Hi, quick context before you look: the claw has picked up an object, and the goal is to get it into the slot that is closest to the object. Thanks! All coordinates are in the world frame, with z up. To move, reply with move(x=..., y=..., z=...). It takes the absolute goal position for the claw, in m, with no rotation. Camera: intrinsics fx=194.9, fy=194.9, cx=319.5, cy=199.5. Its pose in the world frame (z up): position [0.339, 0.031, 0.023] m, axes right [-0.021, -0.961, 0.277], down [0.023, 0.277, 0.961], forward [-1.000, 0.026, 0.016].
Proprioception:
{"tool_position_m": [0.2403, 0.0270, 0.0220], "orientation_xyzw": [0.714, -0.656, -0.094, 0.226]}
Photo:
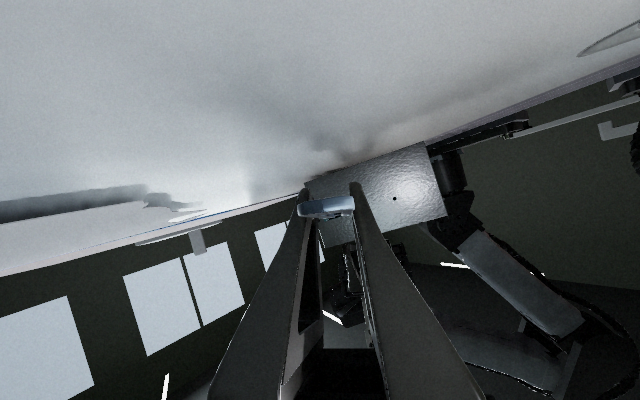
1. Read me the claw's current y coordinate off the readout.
0.0270 m
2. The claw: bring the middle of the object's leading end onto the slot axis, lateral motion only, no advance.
move(x=0.2388, y=0.0350, z=0.0252)
